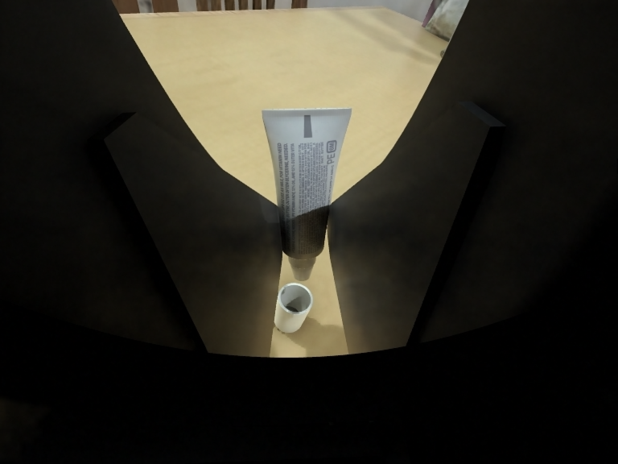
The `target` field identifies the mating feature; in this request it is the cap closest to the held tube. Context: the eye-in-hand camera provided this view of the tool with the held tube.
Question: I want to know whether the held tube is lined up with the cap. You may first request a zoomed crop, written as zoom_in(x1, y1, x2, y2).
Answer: zoom_in(220, 190, 370, 340)
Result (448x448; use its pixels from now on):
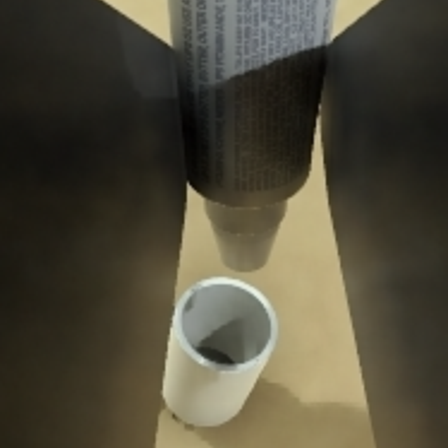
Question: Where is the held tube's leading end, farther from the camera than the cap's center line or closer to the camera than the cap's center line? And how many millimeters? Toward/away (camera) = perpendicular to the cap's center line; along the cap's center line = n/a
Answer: 2 mm farther
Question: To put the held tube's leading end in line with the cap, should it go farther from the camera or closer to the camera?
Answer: Closer
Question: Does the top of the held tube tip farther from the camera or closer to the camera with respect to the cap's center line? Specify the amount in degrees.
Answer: 6 degrees farther
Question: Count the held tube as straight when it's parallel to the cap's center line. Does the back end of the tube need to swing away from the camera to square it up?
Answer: No
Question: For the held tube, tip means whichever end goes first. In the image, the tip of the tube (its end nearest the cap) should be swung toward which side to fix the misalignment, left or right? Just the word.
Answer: left
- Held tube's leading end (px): (244, 256)
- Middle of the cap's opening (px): (226, 323)
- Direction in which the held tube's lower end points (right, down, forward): [-0.04, 0.79, 0.61]
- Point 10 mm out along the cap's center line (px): (241, 284)
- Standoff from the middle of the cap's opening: 13 mm
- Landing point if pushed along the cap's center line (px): (225, 307)
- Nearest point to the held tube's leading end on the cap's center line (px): (245, 272)
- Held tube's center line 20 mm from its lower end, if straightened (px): (280, 159)
